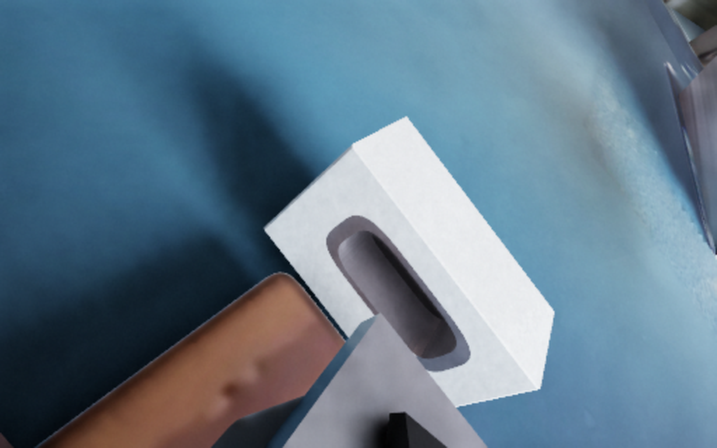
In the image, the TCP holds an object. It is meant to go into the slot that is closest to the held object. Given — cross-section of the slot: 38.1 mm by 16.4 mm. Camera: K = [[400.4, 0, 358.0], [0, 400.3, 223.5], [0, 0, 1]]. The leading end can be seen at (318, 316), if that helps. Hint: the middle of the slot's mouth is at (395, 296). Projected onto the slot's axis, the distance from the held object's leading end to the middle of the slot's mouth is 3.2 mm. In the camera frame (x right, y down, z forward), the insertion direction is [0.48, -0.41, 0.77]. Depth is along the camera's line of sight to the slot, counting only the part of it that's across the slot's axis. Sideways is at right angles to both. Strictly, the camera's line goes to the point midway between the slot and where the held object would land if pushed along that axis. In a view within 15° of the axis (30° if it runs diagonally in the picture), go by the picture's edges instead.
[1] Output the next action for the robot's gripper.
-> Swing the object's tail end 12° toward the camera, pivoting on its leading end. Twist it 2° counterclockwise, as seen from its tail end. Shift the object 12 mm right and 22 mm toward the camera. Then push it straight in.
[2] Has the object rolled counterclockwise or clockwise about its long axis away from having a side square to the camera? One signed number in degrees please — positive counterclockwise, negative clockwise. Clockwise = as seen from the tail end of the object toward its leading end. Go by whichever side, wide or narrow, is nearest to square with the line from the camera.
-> -12
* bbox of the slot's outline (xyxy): [338, 230, 456, 358]
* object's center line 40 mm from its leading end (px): (199, 434)
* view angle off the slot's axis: 43°
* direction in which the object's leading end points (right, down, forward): [0.59, -0.51, 0.62]
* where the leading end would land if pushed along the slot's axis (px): (324, 309)
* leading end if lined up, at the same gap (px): (390, 304)
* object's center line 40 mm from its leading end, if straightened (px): (208, 429)
